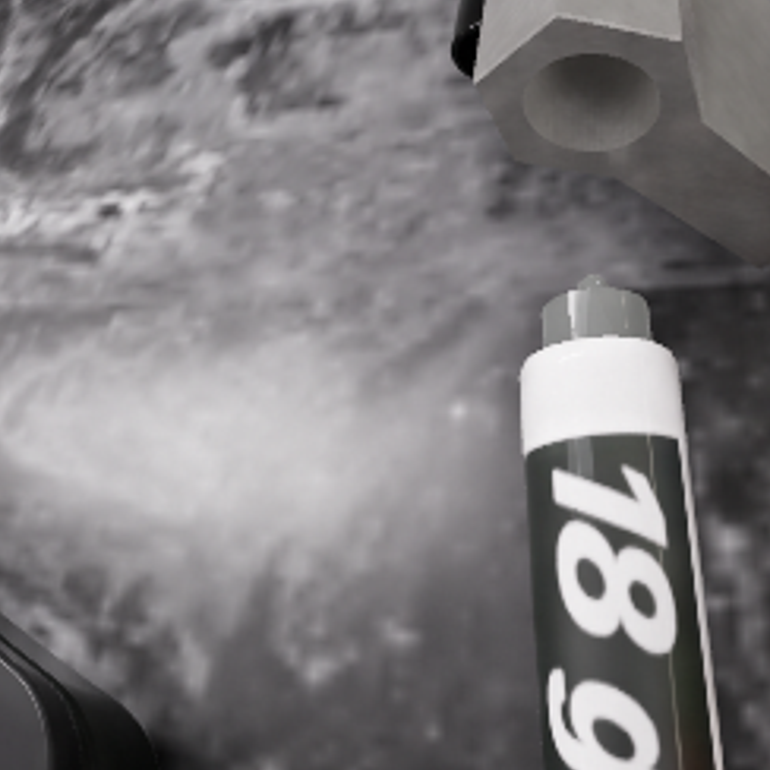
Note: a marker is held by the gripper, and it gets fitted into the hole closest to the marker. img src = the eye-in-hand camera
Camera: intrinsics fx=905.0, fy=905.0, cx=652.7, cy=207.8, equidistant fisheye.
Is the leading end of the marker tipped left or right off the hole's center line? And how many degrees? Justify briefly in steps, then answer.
Leading end at [592, 276]
50 mm back along its center line: [629, 718]
If it were straight, that would be at [596, 716]
The difference has a component of 34.3 px right
At about 10.4 px/mm, that's 34.3 / 10.4 = 3.3 mm
Its tail end leans asin(3.3 / 50) = 4° that way, so its leading end points left
Answer: Left, 4°
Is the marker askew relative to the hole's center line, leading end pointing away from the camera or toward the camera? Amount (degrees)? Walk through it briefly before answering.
If it were straight, the marker would be seen about 56° from end-on
It's seen about 63° from end-on
Its tail end leans 63 - 56 = 7° away from the camera, so its leading end points toward the camera
Answer: Toward, 7°
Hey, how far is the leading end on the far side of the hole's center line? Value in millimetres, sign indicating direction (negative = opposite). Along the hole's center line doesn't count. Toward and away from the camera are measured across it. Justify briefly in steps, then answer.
Leading end at [592, 276], hole at [591, 105]
Gap along the axis ≈ 26.6 mm
Pushed straight in, it lands at [593, 114]
Its miss has a component of 9.4 px away from the camera
Scale that way ≈ 5.21 px/mm
Offset = 9.4 / 5.21 = 1.8 mm
Answer: 1.8
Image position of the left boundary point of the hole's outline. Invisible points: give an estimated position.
[522, 104]
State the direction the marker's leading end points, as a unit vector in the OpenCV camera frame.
[-0.10, -0.86, 0.51]
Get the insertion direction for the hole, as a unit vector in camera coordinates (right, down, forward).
[-0.04, -0.78, 0.62]
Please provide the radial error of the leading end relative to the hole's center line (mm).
1.8 mm
